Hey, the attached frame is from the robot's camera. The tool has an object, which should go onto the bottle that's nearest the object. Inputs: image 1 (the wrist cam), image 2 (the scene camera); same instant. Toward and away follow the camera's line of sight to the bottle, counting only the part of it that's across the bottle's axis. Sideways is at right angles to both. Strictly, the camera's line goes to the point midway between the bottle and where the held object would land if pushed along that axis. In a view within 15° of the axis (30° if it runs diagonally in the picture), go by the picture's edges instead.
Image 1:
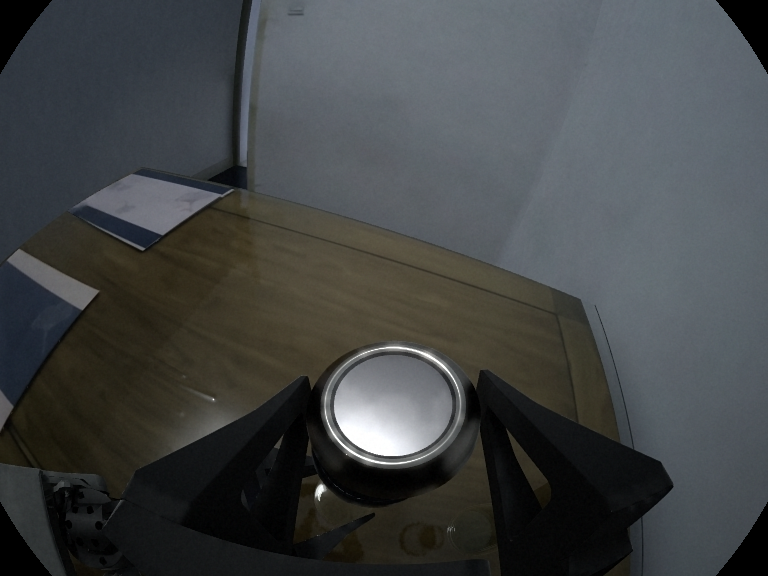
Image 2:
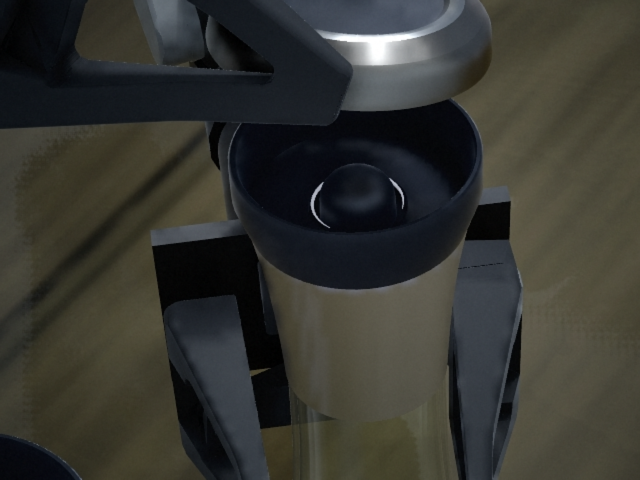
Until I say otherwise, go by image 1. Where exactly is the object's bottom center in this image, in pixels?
(393, 416)
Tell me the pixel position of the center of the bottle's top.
(376, 443)
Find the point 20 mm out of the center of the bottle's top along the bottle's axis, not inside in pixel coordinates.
(385, 427)
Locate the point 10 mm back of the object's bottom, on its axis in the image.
(393, 403)
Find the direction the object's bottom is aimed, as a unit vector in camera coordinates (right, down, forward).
[0.03, 0.78, 0.63]
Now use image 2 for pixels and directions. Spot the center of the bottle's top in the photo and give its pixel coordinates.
(354, 150)
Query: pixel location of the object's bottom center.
(348, 45)
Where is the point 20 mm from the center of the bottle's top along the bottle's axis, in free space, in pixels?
(351, 83)
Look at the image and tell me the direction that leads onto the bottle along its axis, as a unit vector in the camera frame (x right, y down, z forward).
[0.05, 0.74, 0.67]
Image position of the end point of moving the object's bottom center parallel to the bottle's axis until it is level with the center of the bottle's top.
(354, 152)
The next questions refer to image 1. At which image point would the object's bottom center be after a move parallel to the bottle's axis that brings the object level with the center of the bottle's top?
(378, 442)
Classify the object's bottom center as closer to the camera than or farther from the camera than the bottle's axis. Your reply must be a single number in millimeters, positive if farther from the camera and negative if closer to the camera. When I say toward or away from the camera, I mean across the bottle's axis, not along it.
0
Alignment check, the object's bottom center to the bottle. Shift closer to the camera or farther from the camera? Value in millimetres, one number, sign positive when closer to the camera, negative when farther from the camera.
0
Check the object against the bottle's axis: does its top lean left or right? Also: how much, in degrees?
Left, 13°
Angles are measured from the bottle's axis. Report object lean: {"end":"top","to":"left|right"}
{"end":"top","to":"left"}
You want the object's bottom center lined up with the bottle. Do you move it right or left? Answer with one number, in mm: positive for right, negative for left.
0
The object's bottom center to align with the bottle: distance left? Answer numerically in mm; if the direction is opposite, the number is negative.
0
